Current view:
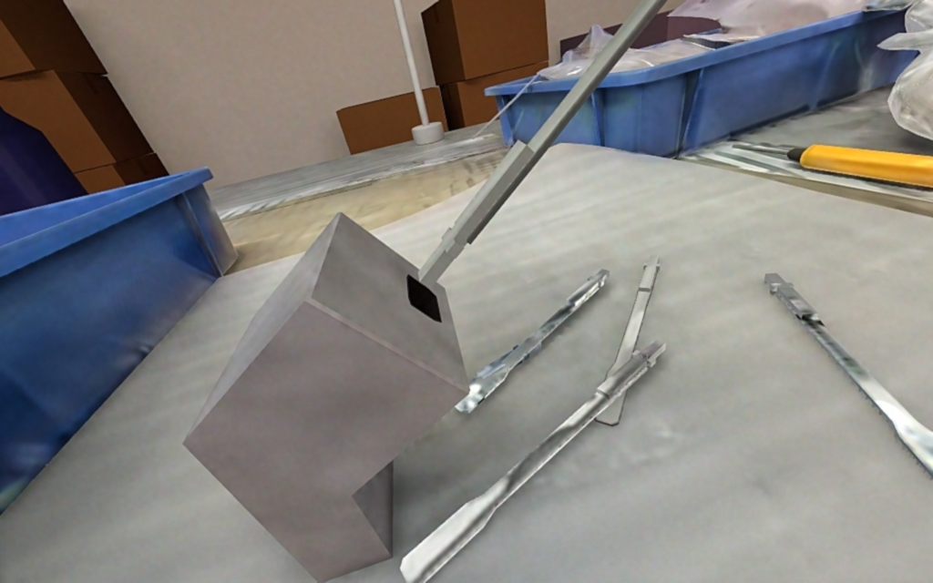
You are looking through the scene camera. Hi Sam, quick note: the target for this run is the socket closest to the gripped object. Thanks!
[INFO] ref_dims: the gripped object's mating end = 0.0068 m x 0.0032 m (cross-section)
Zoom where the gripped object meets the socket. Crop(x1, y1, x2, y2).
crop(310, 140, 540, 370)
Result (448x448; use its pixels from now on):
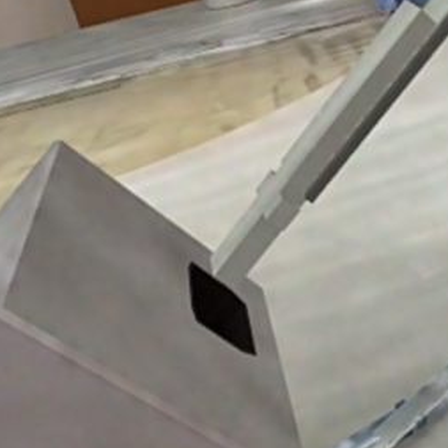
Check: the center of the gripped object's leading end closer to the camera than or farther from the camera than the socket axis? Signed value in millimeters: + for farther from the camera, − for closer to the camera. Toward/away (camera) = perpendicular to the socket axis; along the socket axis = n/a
-7.1
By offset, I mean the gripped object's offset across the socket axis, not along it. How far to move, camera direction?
7.1 mm away from the camera.
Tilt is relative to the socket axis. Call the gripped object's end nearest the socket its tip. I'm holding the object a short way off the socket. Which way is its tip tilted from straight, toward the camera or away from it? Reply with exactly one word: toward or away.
away
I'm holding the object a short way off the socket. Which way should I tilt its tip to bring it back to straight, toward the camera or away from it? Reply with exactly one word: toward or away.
toward
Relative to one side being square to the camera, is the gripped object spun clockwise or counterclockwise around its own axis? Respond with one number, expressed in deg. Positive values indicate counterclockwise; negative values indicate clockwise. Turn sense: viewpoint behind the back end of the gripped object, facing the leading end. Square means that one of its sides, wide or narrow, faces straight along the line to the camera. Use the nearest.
23
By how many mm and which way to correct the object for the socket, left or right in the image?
2.5 mm right
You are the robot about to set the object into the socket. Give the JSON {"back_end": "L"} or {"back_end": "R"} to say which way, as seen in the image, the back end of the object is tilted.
{"back_end": "L"}
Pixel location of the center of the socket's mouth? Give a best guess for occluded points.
x=221, y=308
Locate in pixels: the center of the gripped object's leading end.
x=222, y=273
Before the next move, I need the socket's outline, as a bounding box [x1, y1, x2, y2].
[191, 268, 252, 351]
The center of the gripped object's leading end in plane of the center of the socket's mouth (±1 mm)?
no
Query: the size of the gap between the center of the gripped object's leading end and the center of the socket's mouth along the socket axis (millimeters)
5.6
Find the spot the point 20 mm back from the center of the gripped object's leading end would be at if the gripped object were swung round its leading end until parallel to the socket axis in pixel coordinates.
x=361, y=128
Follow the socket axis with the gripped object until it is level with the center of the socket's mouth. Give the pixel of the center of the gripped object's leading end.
x=187, y=309
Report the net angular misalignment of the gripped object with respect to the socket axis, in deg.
6
